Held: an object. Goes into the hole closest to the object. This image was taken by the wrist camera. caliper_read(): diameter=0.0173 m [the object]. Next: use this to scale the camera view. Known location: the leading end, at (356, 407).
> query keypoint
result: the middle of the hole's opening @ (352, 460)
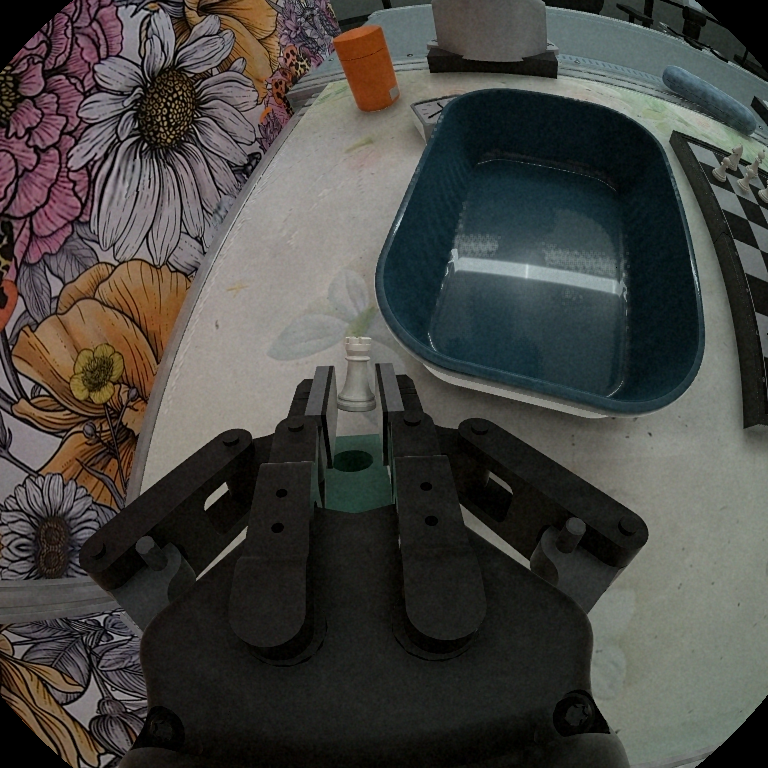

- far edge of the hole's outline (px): (351, 450)
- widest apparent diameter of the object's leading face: 41 px
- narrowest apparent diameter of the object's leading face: 11 px
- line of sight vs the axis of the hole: 59 degrees
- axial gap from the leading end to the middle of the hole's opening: 0.0235 m
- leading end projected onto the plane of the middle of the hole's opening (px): (359, 456)
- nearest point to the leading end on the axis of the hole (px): (348, 410)
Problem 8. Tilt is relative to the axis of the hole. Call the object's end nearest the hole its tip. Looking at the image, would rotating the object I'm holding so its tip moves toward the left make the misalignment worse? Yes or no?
Yes
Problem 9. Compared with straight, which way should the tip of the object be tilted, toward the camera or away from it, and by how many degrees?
Away from the camera, 5°
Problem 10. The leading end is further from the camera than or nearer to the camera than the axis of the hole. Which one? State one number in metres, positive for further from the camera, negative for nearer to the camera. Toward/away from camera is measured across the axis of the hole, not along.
0.0034
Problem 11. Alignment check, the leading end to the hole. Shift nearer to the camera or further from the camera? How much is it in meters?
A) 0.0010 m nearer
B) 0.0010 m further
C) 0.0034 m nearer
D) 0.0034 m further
C
